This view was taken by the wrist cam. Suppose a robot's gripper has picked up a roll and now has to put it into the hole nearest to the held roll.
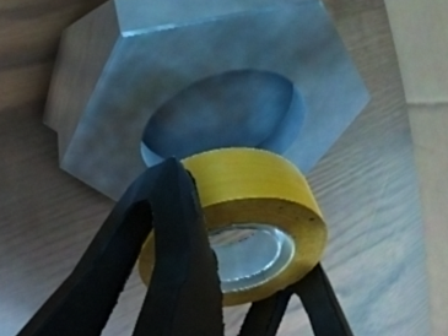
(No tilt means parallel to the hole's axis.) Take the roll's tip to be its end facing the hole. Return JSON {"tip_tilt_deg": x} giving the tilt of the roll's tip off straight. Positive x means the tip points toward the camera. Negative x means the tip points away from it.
{"tip_tilt_deg": -9.7}
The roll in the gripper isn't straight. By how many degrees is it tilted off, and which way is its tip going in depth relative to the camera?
9.7°, tip away from the camera
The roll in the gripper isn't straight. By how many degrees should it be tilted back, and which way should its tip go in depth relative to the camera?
9.7°, tip toward the camera
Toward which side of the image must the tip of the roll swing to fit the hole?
Left
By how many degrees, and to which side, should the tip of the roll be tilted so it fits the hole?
3.3° to the left
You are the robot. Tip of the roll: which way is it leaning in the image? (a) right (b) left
a
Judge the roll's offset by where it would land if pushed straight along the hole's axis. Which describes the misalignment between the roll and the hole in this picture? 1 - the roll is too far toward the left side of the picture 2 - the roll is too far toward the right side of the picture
1
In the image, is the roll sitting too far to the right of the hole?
No
